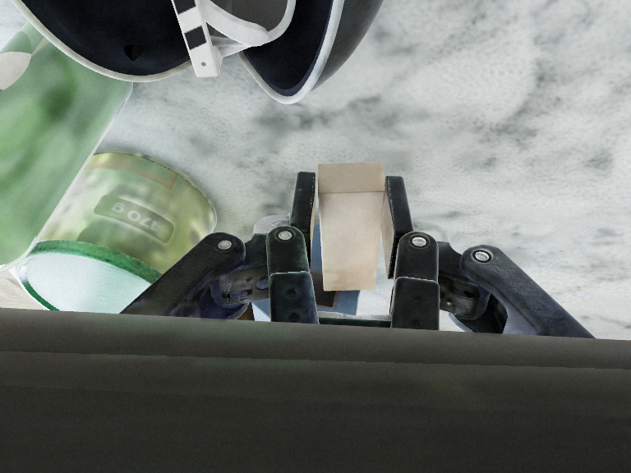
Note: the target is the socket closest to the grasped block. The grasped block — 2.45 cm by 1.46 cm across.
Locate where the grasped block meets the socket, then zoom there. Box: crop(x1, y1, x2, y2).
crop(210, 100, 440, 330)
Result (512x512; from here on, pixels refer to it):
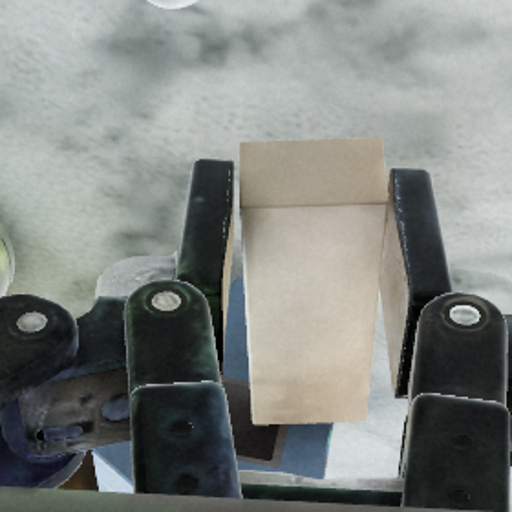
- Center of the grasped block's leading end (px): (307, 395)
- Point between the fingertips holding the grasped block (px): (308, 207)
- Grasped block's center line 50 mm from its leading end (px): (310, 260)
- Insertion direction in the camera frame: [-0.01, 0.57, 0.82]
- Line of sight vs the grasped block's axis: 30°
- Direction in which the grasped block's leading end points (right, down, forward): [0.04, 0.56, 0.83]
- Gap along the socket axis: 10.6 mm
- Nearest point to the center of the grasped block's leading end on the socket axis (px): (219, 391)
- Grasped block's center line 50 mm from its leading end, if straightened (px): (324, 257)
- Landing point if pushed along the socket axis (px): (304, 418)
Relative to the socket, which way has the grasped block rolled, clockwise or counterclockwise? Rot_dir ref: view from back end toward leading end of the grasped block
Counterclockwise
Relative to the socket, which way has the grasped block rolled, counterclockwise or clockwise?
Counterclockwise
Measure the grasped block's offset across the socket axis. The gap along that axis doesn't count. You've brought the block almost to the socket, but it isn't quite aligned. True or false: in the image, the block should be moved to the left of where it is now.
True
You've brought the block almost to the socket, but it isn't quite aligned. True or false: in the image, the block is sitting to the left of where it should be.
False
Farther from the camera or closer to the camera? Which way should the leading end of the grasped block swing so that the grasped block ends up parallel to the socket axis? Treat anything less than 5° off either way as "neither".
neither
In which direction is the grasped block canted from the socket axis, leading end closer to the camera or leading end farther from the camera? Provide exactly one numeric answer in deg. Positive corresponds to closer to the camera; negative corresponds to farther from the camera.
-1
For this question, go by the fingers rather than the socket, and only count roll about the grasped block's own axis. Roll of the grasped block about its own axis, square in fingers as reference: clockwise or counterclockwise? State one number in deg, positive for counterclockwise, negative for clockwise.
3
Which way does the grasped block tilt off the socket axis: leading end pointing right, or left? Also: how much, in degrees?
Right, 3°
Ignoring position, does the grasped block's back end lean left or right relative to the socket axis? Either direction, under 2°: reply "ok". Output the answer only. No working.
Left
